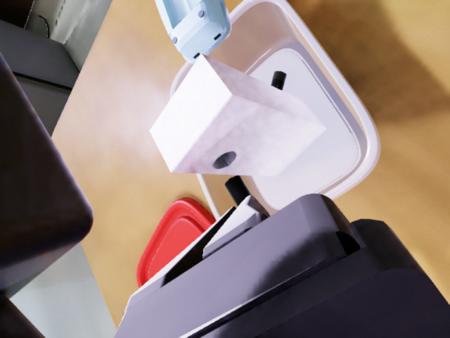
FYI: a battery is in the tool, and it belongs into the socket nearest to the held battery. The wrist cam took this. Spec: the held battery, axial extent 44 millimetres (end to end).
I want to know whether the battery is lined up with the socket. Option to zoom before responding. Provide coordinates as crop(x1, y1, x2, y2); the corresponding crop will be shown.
crop(160, 120, 260, 220)
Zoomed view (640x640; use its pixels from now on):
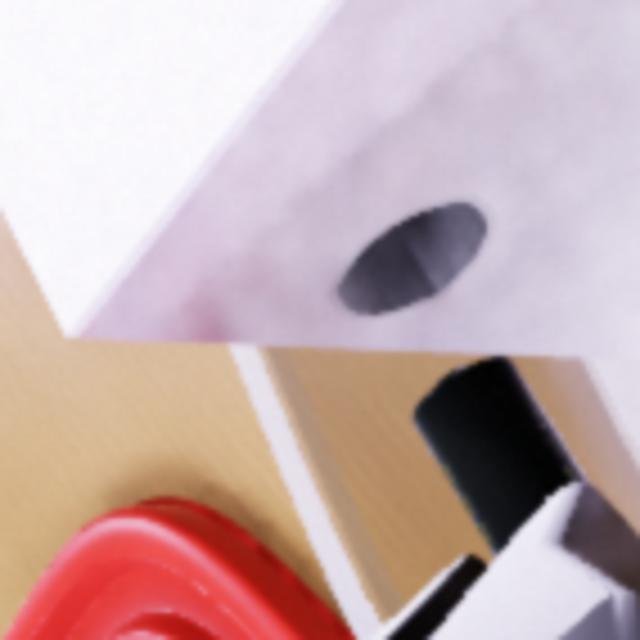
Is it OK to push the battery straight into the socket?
No. Swing the battery's tail end 8° nearer to the camera, pivoting on its leading end. Move the battery 2.5 mm to the right. Then guide it straight in.
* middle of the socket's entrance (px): [413, 262]
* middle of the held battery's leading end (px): [452, 375]
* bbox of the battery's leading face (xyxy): [403, 341, 500, 407]
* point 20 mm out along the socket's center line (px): [524, 436]
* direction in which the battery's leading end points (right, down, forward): [-0.50, -0.80, 0.32]
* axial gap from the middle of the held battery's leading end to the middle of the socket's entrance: 11.3 mm
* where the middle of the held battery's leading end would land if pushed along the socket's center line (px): [391, 278]
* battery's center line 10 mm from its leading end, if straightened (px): [509, 465]
